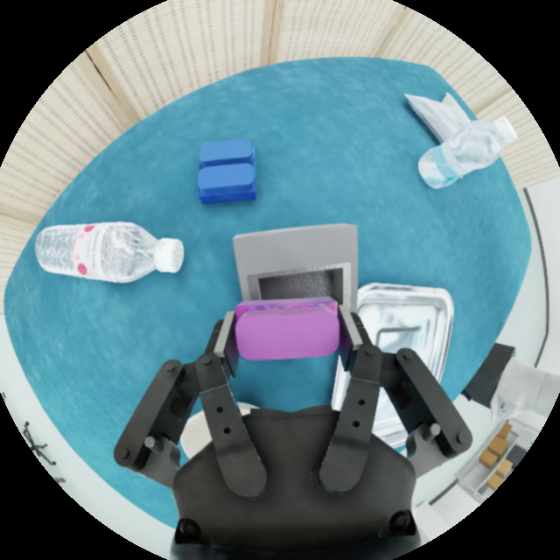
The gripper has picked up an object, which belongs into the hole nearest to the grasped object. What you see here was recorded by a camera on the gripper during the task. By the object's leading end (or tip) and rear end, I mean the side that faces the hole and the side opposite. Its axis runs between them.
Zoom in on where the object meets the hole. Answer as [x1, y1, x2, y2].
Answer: [180, 250, 360, 430]
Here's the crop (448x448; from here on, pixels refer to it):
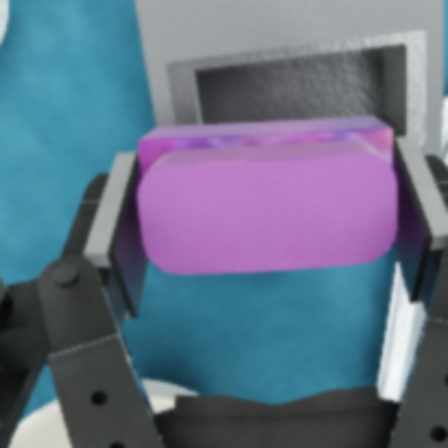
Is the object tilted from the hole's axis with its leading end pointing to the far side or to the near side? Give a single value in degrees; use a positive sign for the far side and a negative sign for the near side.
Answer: 16
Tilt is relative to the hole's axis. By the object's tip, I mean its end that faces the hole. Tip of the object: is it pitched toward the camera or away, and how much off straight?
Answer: Away, 16°
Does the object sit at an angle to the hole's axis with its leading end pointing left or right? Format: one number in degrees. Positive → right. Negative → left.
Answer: 0
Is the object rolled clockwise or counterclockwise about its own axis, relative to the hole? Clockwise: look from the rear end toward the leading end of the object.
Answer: Clockwise
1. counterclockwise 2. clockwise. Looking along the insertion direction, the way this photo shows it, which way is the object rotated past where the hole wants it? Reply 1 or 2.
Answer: 2
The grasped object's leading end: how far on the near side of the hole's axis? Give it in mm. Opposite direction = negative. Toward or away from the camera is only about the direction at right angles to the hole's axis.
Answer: -9.2
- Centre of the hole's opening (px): (305, 109)
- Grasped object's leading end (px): (268, 175)
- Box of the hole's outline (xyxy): [190, 43, 406, 172]
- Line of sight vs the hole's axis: 25°
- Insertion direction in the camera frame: [-0.09, -0.31, 0.95]
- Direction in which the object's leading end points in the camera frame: [0.01, -0.06, 1.00]
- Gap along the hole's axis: 13.4 mm
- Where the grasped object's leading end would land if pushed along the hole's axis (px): (262, 154)
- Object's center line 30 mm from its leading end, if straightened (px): (283, 238)
